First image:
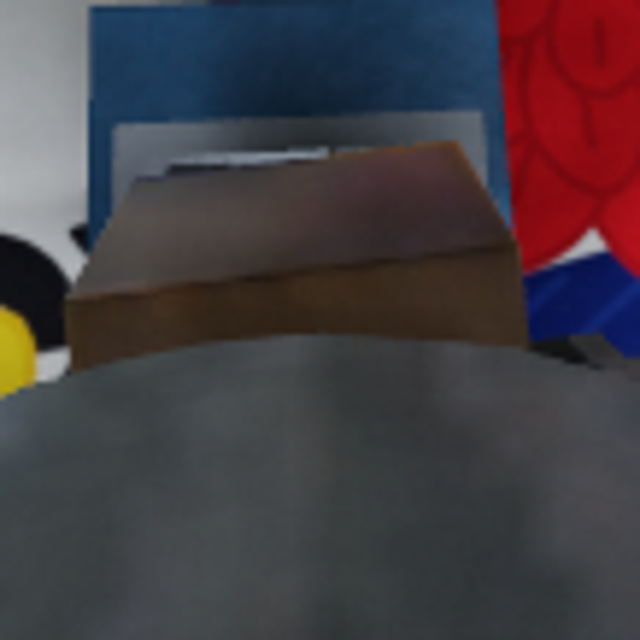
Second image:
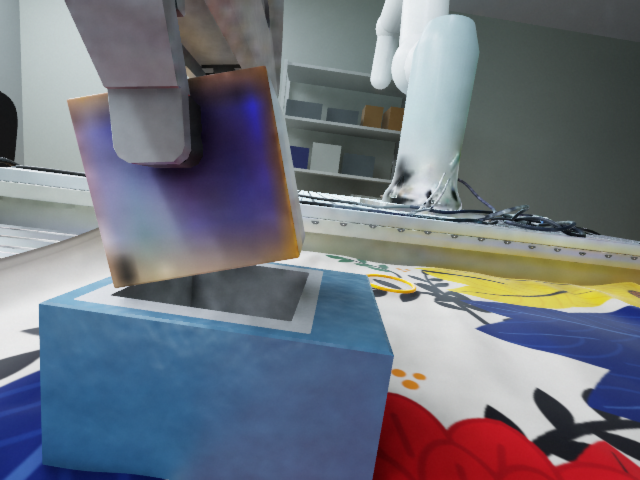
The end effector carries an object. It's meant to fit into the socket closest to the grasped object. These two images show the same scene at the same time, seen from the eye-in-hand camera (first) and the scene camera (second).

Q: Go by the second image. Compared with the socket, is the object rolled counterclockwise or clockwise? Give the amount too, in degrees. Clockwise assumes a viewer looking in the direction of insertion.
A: Counterclockwise, 4°
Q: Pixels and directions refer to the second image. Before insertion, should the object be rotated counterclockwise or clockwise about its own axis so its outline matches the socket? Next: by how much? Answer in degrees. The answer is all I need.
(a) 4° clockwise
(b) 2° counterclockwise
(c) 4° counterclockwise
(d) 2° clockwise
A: a
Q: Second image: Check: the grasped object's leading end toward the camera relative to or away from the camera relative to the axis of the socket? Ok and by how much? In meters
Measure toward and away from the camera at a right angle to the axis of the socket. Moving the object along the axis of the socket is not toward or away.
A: Toward, 0.0009 m
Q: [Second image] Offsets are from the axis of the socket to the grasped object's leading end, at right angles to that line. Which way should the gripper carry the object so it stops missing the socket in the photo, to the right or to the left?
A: It should carry it to the right.
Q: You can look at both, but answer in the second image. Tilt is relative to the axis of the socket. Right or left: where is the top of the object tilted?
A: left
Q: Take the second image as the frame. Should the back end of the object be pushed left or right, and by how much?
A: Right, 15°
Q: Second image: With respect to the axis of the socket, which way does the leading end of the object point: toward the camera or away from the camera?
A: Toward
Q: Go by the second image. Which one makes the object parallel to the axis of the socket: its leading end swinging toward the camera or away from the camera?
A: Away
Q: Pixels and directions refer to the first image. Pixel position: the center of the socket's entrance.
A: (306, 312)
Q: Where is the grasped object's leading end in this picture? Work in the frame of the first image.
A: (313, 318)
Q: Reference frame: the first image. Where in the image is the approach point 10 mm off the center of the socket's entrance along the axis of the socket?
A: (307, 317)
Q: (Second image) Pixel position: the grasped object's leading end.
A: (231, 257)
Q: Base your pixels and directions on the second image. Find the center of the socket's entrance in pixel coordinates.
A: (231, 281)
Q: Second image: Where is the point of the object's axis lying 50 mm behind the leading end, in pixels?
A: (205, 130)
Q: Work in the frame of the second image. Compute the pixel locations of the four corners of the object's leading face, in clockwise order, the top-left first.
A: (113, 289), (188, 256), (305, 236), (299, 257)
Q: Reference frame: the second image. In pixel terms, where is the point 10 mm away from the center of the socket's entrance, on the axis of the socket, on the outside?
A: (233, 258)
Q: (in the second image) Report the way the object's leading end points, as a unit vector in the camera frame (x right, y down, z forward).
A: [0.16, 0.98, 0.12]
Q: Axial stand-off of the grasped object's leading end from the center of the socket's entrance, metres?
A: 0.0106 m
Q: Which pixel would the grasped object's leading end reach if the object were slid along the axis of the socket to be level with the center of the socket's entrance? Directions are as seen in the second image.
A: (229, 282)
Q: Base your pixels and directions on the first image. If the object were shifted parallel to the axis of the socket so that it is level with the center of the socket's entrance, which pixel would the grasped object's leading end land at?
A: (312, 313)
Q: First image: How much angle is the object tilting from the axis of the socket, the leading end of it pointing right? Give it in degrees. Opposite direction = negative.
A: 1
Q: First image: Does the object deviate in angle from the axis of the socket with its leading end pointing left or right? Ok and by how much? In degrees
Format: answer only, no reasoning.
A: Right, 1°
